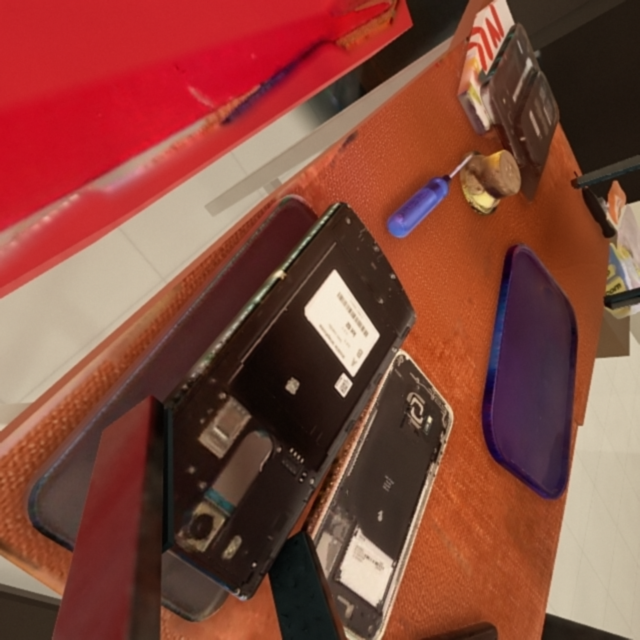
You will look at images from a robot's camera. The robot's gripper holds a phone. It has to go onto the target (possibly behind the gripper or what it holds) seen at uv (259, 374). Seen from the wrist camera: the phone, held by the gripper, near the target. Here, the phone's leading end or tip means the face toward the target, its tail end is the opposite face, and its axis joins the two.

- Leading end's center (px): (290, 378)
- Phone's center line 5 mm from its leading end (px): (297, 379)
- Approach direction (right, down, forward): [-0.67, 0.14, 0.73]
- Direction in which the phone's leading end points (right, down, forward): [-0.67, 0.00, 0.75]
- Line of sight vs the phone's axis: 39 degrees
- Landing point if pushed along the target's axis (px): (272, 379)
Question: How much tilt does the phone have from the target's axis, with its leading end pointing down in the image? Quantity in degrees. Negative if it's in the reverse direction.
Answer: -8
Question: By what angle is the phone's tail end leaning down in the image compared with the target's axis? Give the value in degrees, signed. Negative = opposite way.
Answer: 8
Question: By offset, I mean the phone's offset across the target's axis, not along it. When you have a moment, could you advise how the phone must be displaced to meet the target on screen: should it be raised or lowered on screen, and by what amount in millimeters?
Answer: Raised, 2.7 mm
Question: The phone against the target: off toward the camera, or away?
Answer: away
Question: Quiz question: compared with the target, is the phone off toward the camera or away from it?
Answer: Away from it
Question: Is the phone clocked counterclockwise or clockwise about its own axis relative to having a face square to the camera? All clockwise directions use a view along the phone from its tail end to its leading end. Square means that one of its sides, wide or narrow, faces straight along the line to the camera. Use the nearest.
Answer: Clockwise
